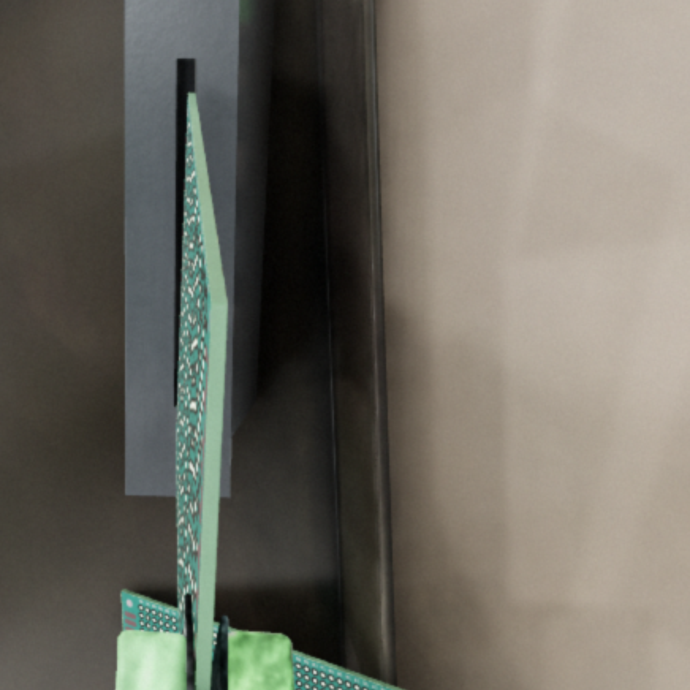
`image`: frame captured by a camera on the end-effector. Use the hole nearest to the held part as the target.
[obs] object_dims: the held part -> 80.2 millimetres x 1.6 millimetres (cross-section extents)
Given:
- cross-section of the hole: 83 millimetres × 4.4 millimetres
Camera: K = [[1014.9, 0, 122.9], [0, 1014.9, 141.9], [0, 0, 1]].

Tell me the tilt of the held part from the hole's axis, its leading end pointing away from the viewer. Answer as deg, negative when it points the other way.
-1

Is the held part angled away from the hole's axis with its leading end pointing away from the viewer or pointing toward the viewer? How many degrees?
toward, 1°

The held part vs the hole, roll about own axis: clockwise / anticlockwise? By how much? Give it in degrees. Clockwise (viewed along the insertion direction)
clockwise, 1°

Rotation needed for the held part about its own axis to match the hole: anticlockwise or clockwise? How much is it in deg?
anticlockwise, 1°

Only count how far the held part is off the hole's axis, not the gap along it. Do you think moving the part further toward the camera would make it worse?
No

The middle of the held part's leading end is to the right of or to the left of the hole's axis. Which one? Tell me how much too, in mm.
left, 0.2 mm

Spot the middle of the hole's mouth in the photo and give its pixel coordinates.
(184, 239)

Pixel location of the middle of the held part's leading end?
(185, 273)

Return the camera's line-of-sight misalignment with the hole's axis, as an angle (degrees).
17°

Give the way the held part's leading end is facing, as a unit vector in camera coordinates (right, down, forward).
[0.04, -0.22, 0.98]

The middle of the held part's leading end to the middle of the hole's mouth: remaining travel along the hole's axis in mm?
11.7 mm

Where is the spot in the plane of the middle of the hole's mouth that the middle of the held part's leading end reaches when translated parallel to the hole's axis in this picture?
(184, 256)

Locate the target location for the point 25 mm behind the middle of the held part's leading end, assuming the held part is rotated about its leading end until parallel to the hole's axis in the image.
(186, 314)

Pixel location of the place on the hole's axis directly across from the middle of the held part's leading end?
(185, 254)
